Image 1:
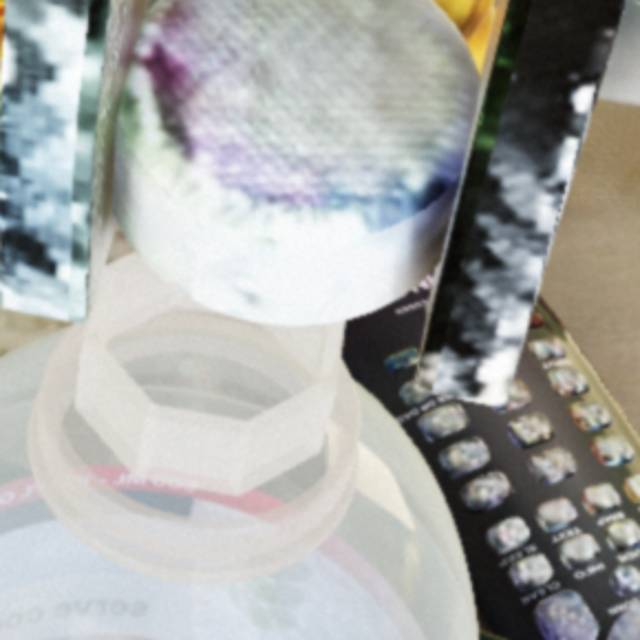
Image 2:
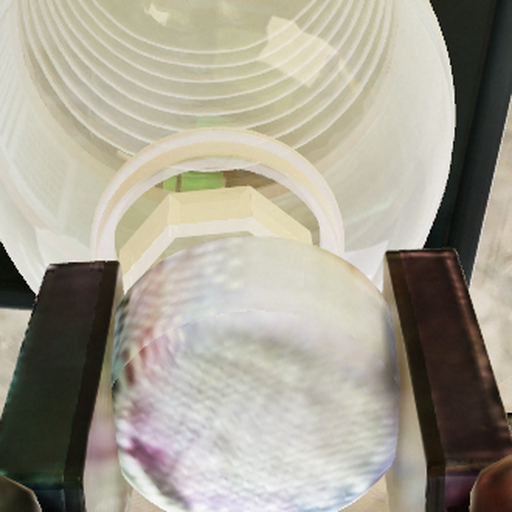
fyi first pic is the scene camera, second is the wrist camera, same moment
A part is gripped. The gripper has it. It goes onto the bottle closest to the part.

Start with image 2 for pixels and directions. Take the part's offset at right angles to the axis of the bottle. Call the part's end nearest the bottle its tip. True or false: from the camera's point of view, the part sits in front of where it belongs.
True
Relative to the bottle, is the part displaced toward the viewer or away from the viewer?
Toward the viewer
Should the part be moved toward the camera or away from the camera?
away from the camera
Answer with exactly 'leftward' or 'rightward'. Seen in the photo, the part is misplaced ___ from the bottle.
rightward
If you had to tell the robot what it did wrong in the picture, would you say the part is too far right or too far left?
I'd say it's too far right.
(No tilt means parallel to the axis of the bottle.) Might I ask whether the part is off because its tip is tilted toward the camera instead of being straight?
Yes
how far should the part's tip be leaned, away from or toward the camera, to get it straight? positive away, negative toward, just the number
+10°
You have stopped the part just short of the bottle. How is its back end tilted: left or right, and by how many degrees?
Left, 2°
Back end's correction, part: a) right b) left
a
